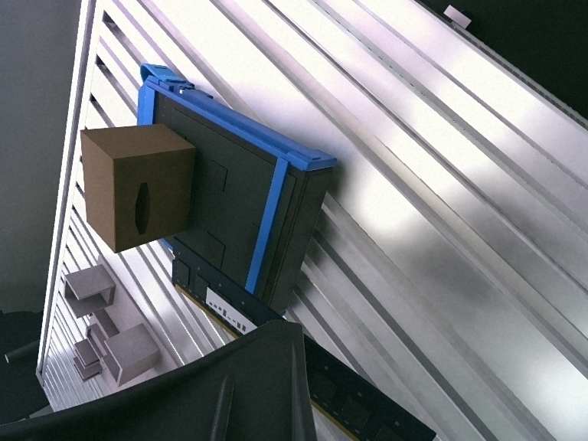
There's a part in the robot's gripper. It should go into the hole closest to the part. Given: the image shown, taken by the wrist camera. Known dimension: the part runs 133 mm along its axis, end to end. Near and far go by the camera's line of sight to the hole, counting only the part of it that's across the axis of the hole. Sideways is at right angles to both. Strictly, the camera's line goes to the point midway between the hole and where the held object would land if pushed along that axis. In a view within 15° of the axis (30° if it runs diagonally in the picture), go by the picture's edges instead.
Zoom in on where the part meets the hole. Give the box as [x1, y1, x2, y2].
[60, 91, 410, 441]
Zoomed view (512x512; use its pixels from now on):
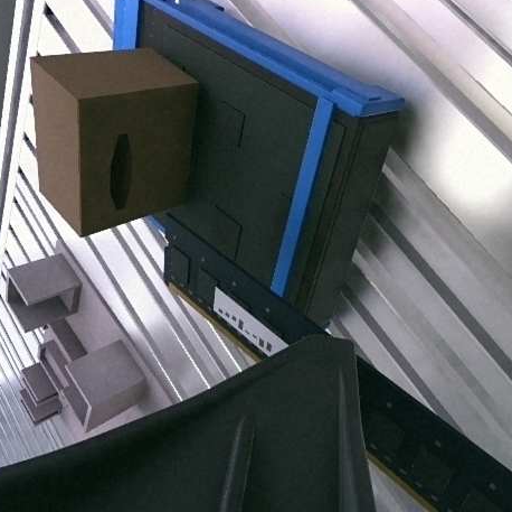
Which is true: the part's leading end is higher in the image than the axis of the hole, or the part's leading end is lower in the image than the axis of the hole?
lower
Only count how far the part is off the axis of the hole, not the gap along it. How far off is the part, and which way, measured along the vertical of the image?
7.9 mm toward the bottom
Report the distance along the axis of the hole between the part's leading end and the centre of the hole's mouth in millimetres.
42.2 mm
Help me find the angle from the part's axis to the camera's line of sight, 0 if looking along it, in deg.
51 degrees
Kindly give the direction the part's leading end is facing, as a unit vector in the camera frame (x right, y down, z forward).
[-0.77, -0.44, 0.45]
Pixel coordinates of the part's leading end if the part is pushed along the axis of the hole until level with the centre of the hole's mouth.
[103, 186]
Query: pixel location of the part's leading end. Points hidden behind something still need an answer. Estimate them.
[166, 248]
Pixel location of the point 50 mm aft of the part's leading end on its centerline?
[267, 330]
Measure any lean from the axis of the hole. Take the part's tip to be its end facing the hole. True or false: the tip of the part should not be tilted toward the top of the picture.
False
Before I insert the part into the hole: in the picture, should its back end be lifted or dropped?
Dropped
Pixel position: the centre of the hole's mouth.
[121, 173]
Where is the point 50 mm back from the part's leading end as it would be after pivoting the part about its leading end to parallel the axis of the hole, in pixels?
[259, 343]
